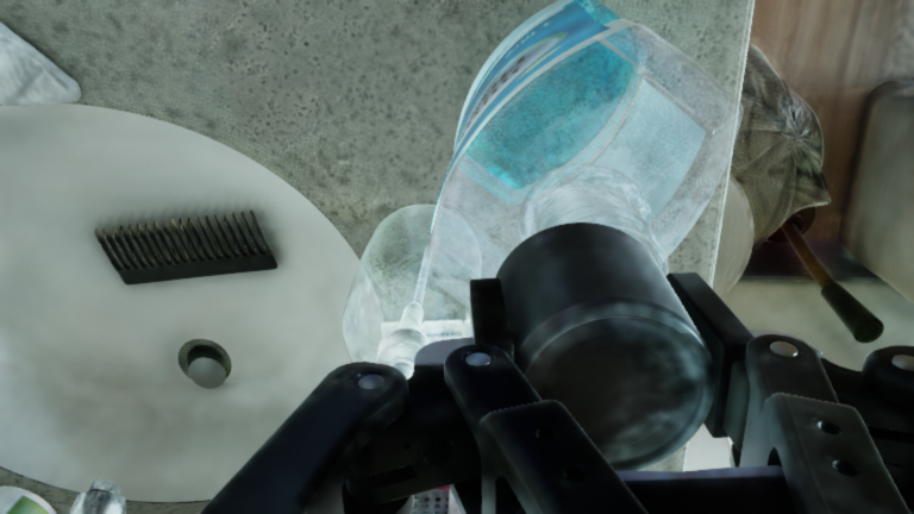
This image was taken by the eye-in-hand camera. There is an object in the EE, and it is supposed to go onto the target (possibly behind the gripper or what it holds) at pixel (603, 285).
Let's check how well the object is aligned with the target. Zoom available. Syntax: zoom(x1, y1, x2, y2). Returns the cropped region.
zoom(420, 140, 720, 440)
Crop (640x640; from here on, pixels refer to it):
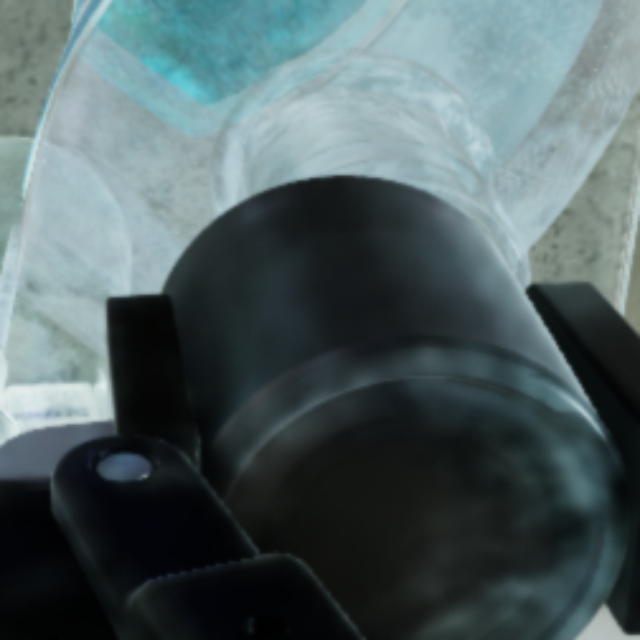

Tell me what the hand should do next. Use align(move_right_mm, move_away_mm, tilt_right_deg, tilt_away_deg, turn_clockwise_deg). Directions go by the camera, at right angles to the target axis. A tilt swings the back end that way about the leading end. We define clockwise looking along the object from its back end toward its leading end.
align(7.4, 5.7, -4, 0, 0)

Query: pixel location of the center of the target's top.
(391, 310)

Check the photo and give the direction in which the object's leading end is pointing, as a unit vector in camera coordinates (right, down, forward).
[-0.01, -0.38, 0.92]

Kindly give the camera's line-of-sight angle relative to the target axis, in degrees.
28 deg

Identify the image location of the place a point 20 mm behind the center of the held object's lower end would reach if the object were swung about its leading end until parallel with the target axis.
(355, 430)

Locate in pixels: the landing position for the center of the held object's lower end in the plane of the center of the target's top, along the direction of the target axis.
(322, 286)
